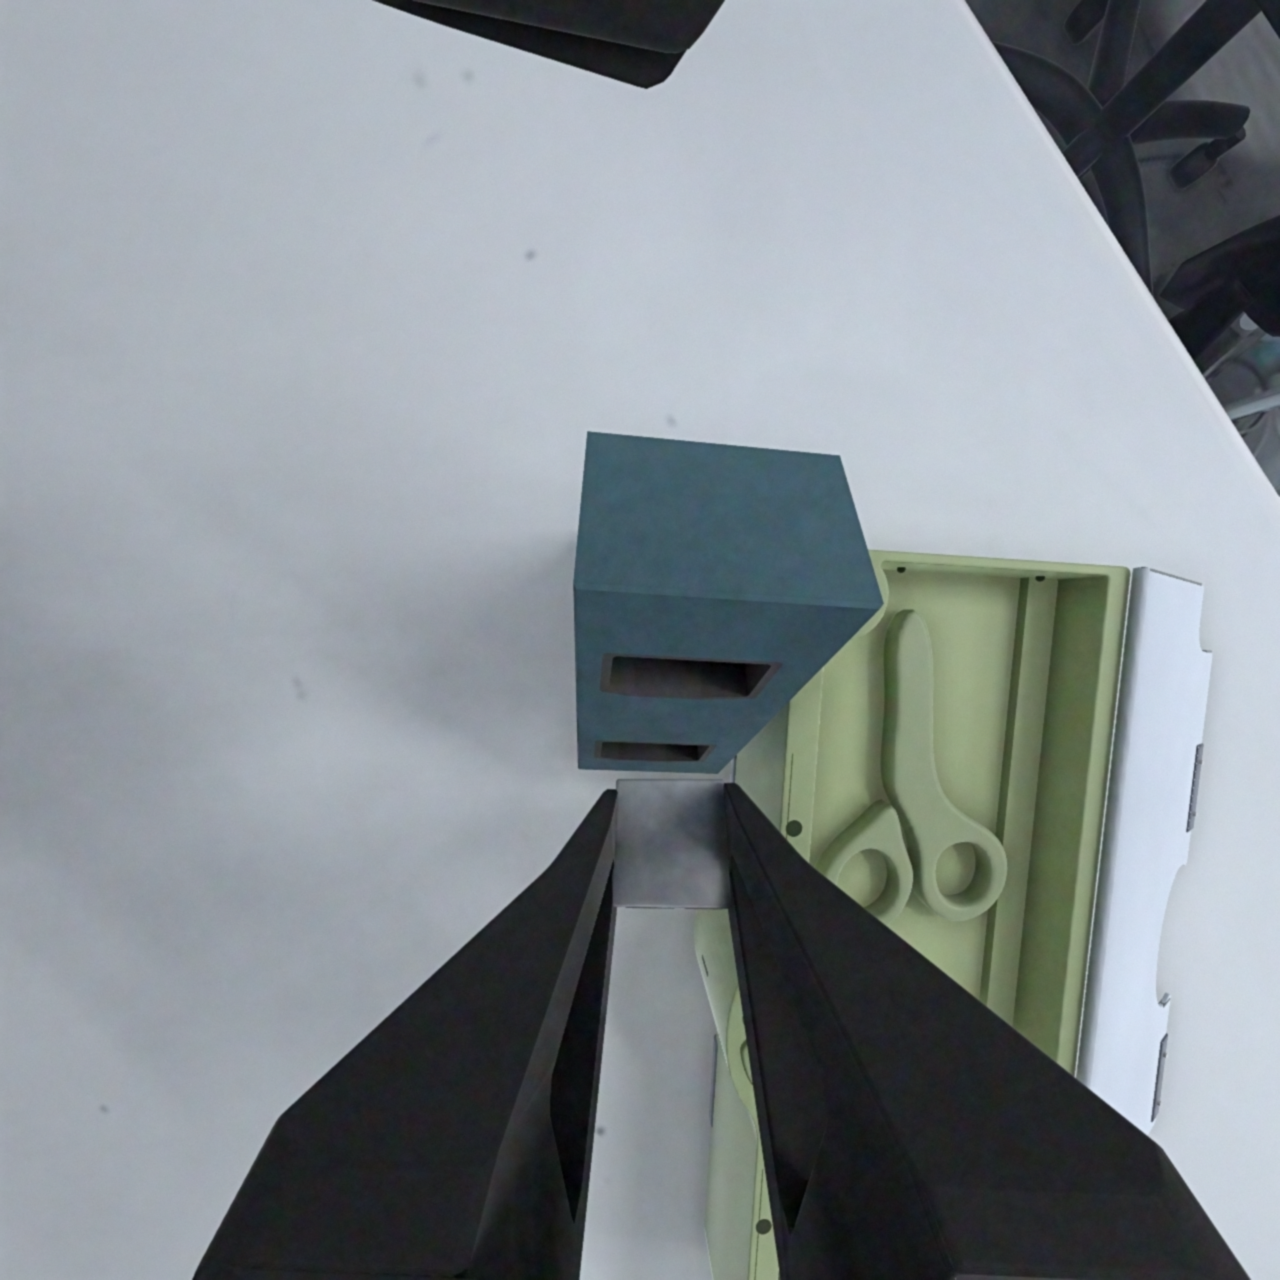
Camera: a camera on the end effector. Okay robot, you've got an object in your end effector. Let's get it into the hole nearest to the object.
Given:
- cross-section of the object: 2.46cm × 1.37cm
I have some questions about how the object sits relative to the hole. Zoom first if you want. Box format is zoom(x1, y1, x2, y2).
zoom(520, 720, 750, 950)
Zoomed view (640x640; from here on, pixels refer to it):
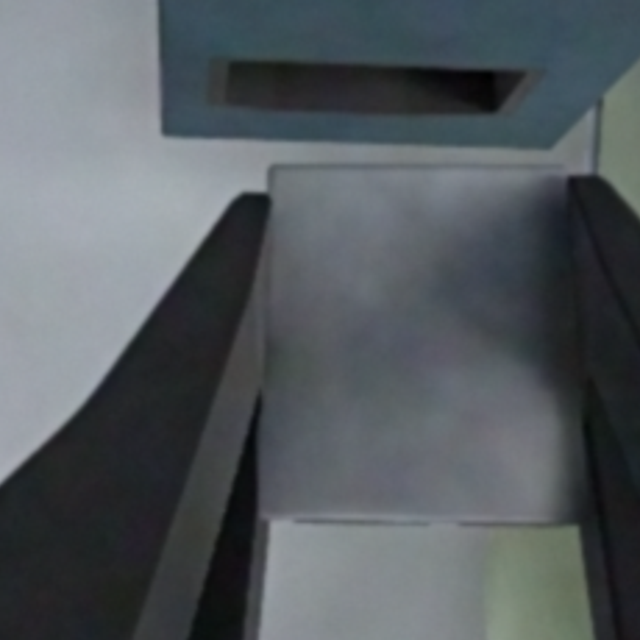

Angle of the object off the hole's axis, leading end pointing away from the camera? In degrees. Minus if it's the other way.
0.3

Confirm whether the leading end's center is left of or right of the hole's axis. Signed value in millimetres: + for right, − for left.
4

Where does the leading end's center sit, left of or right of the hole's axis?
right

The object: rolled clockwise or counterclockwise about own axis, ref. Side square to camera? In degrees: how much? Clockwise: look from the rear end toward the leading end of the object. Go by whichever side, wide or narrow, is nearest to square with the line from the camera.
0.7 degrees clockwise

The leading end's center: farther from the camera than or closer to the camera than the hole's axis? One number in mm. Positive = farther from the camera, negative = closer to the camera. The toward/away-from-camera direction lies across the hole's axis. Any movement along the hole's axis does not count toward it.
-1

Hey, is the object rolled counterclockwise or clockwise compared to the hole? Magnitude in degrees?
8.7 degrees counterclockwise
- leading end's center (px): (417,180)
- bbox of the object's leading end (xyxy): [266, 160, 570, 198]
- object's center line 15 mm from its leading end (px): (420,372)
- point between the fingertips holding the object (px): (418,242)
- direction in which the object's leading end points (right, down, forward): [0.01, -0.87, 0.50]
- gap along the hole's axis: 8 mm
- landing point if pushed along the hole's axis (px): (414,88)
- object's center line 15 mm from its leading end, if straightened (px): (421,372)
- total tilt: 0.6 degrees
